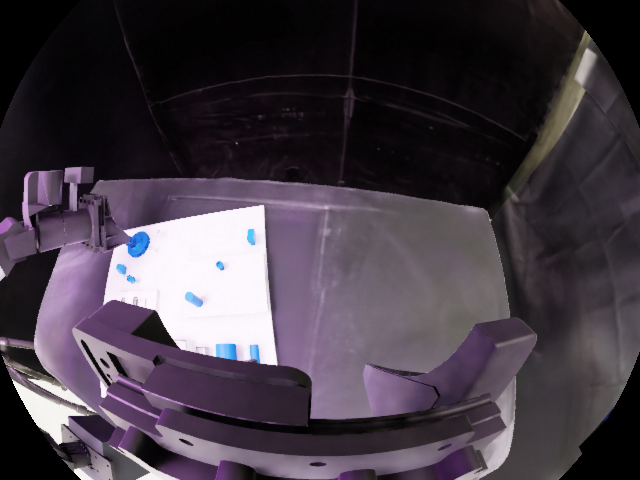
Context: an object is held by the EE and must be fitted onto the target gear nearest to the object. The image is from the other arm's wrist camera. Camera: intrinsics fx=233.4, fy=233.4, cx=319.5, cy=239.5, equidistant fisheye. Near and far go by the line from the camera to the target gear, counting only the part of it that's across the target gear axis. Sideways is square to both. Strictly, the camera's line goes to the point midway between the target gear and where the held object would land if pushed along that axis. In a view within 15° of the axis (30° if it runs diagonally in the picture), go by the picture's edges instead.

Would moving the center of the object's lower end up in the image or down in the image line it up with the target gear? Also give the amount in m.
Hard to tell from this view: somewhere between 0.0110 m up and 0.0010 m up. A closer look or another angle would help.
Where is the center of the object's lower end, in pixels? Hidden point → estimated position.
[131, 242]
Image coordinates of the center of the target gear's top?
[134, 240]
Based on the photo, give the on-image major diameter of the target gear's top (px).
15
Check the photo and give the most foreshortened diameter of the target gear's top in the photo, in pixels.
9
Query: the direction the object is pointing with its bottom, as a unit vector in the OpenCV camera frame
[0.03, 0.34, 0.94]
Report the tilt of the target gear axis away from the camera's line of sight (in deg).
51
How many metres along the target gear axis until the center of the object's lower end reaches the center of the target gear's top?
Unclear from this far: probably 0.0000 to 0.0280 m. A closer look would help.
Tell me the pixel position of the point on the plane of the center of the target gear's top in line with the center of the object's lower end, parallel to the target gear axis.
[133, 243]
